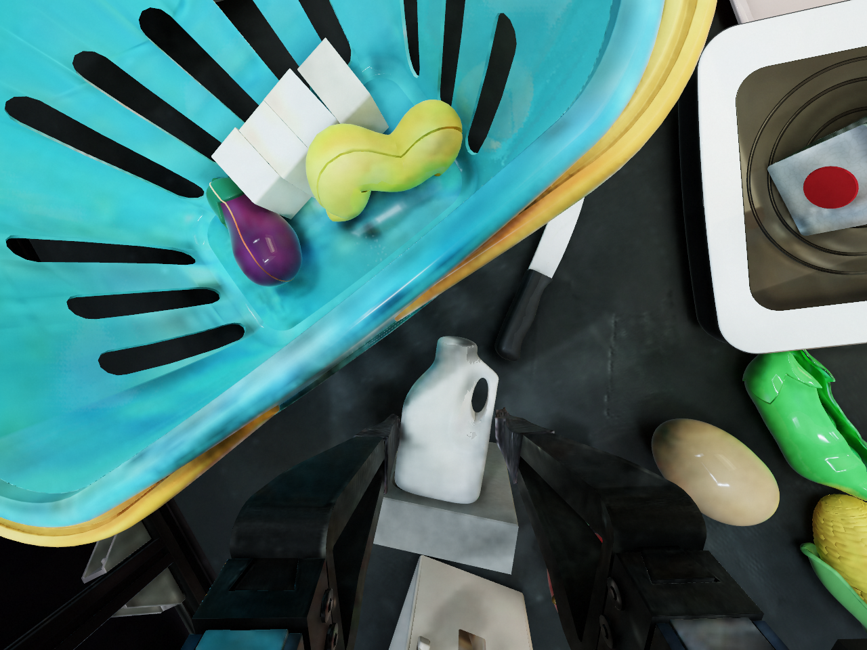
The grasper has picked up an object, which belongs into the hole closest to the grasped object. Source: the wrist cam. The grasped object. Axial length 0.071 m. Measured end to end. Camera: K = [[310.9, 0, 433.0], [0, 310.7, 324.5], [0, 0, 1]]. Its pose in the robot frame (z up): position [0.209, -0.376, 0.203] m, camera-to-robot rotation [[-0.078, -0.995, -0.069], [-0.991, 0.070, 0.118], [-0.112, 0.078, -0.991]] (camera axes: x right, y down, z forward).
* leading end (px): x=437, y=480
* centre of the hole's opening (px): x=436, y=477
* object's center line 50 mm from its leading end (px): x=451, y=384
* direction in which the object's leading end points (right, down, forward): [-0.13, 0.98, 0.18]
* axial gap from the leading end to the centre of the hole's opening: 1.2 mm
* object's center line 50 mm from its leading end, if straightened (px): x=450, y=381
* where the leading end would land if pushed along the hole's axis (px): x=437, y=482
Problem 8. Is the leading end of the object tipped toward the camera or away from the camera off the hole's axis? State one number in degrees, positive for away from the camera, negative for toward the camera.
4.9
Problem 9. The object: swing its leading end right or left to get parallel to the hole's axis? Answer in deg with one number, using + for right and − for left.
0.8
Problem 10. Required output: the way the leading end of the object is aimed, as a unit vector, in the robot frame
[-0.97, 0.21, -0.09]
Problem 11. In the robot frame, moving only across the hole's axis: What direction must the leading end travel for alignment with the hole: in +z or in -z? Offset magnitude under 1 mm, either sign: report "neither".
-z
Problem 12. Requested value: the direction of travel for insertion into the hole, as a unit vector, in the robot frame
[-0.98, 0.20, 0.00]
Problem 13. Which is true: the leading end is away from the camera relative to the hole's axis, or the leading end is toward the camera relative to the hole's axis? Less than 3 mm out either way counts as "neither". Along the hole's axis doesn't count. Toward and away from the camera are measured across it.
toward
